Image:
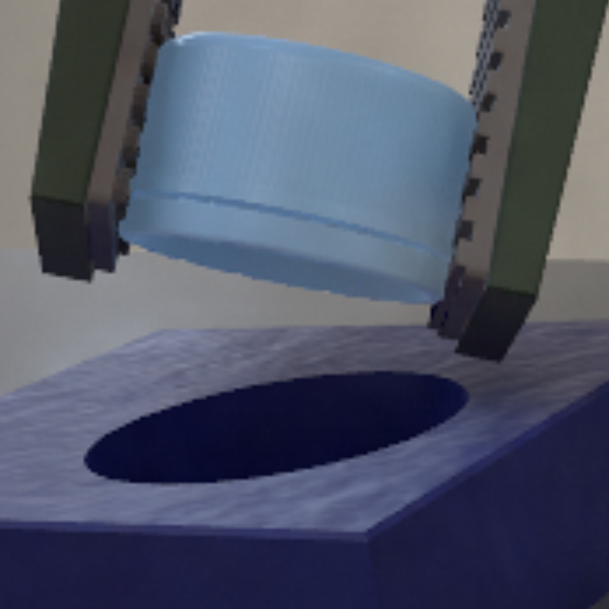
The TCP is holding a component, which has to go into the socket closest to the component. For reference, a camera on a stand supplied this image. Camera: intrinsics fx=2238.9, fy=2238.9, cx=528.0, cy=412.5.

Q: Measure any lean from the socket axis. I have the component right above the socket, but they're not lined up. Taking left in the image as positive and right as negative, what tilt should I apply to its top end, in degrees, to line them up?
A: 20.9°
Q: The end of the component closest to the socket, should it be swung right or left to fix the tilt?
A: It should be swung right.
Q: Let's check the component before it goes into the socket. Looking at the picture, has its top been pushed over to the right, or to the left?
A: Right
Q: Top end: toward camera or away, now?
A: away
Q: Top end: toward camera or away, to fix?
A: toward
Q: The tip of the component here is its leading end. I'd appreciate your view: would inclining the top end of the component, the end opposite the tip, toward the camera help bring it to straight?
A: Yes
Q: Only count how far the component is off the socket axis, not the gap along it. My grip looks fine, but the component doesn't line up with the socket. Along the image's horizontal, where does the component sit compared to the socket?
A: To the right of it.
